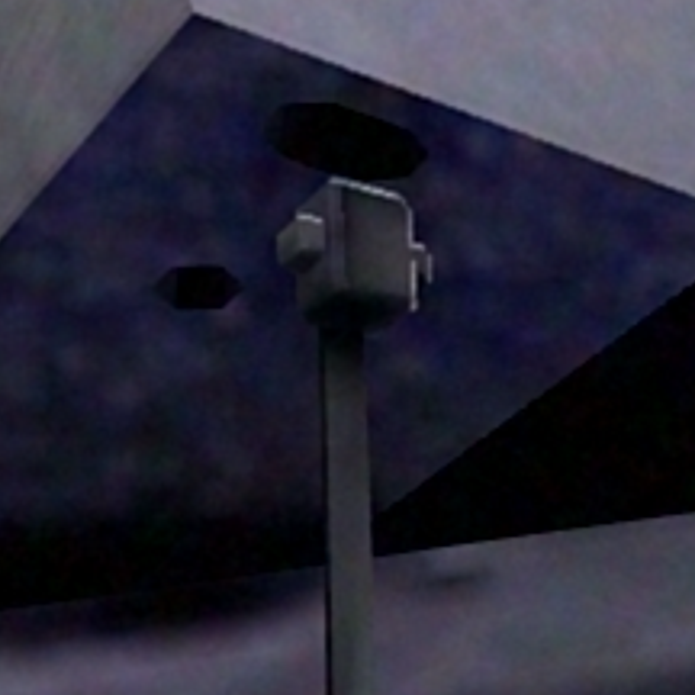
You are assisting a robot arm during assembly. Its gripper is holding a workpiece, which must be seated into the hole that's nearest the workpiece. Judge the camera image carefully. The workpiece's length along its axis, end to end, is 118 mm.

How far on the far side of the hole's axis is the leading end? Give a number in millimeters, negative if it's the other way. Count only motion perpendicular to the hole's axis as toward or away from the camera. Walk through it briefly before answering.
Leading end at [353, 198], hole at [344, 143]
Gap along the axis ≈ 5.9 mm
Pushed straight in, it lands at [351, 132]
Its miss has a component of 11.4 px to the near side
Scale that way ≈ 8.2 px/mm
Offset = 11.4 / 8.2 = 1.4 mm
Answer: -1.4

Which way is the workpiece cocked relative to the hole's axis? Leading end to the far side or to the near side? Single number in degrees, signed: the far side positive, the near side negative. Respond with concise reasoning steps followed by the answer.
If it were straight, the workpiece would be seen about 55° from end-on
It's seen about 57° from end-on
Its tail end leans 57 - 55 = 2° to the far side, so its leading end points to the near side
Answer: -2

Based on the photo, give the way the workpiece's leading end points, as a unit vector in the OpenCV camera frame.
[-0.08, -0.82, 0.57]
